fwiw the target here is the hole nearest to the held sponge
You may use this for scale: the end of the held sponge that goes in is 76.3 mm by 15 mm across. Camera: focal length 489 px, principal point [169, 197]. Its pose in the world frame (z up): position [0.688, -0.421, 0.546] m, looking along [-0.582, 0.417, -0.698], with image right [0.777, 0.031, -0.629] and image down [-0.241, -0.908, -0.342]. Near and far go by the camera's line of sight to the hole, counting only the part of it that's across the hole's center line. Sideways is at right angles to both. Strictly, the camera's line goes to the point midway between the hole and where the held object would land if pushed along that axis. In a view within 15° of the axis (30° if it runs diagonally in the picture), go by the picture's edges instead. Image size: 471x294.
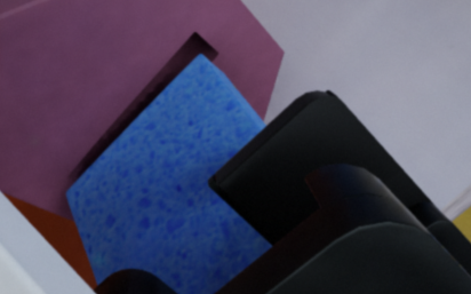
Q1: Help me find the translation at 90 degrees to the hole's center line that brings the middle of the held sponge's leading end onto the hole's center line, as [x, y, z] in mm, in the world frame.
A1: [2.9, 1.8, -2.3]

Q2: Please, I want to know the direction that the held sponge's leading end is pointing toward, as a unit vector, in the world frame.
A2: [-0.47, 0.88, 0.02]

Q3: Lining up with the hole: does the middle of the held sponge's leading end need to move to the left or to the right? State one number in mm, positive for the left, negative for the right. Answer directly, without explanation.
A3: -4.0

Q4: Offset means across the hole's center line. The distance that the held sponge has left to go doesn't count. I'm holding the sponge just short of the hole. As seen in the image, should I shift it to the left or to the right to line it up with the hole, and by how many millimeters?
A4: To the right, 4.0 mm

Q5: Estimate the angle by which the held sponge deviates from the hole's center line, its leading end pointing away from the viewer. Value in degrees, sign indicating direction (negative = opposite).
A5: -2.4

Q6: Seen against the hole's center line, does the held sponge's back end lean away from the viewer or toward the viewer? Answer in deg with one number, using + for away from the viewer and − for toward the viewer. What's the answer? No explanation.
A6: 2.4

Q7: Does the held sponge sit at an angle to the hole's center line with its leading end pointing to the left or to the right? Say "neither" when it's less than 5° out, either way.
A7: neither

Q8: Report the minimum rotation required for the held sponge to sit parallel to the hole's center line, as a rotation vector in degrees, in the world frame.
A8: [-1, -1, 3]

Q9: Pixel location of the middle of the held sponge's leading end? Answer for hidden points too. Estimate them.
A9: [138, 133]

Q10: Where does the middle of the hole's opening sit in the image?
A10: [140, 116]

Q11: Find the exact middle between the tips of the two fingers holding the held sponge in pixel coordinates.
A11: [197, 235]

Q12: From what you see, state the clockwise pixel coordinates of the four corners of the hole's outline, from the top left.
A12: [195, 30], [219, 53], [94, 189], [66, 175]

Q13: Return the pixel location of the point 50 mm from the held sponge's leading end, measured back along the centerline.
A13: [188, 229]

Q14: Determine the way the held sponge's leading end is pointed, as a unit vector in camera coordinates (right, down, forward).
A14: [-0.36, -0.69, 0.63]

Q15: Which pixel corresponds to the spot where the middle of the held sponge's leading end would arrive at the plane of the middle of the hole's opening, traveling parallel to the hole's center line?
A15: [130, 120]
